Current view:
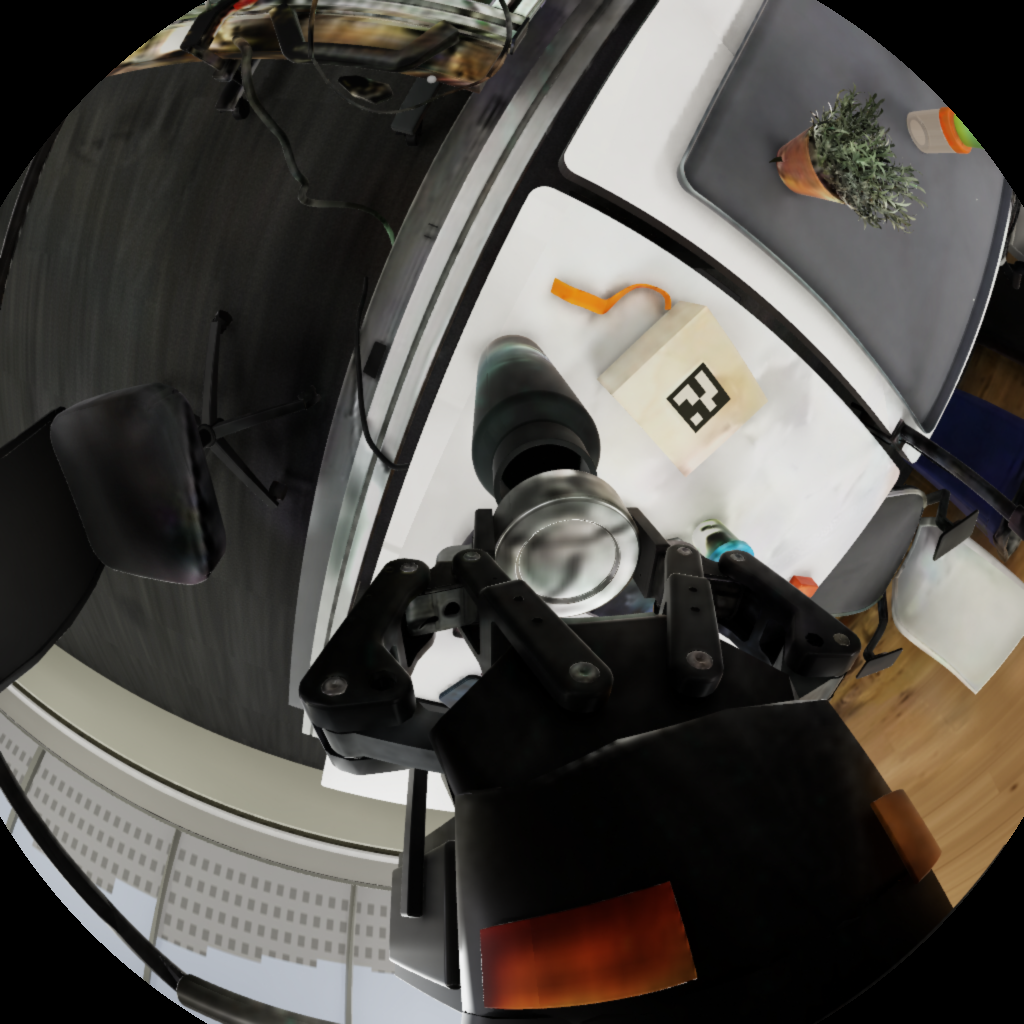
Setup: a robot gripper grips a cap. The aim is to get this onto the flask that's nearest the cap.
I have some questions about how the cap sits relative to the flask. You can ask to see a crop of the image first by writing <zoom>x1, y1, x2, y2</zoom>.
<zoom>400, 400, 670, 670</zoom>
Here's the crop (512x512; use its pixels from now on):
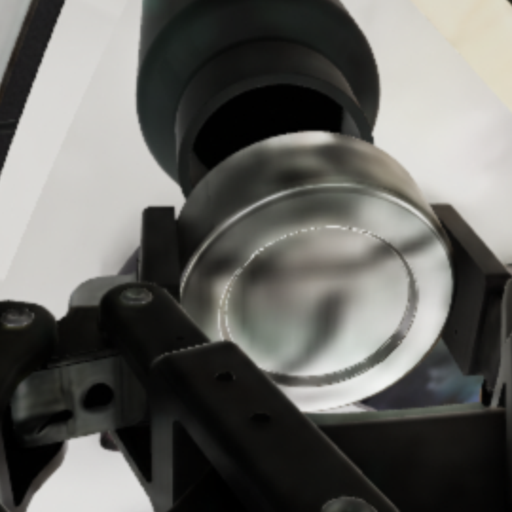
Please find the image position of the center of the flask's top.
(277, 166)
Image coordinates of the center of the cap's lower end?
(302, 250)
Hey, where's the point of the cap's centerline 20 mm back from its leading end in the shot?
(318, 307)
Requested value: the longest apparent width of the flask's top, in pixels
200 px
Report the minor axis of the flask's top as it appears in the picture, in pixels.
174 px
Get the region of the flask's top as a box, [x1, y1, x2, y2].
[177, 73, 376, 248]
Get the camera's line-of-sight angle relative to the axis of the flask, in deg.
30 degrees
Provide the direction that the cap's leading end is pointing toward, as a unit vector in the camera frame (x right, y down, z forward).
[-0.07, -0.51, 0.86]
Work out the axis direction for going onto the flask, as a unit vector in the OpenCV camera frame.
[-0.06, -0.53, 0.85]
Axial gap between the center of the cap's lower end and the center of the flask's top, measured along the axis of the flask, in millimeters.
28.7 mm
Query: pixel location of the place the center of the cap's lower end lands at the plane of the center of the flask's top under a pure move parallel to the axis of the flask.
(283, 183)
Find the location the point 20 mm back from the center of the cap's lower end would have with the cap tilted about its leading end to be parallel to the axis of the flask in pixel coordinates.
(317, 309)
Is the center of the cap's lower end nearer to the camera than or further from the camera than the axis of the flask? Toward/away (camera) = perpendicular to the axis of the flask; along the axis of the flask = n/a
further
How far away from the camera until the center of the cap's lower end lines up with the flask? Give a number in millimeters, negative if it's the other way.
-5.2
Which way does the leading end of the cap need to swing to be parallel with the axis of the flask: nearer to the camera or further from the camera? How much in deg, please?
nearer, 1 degree
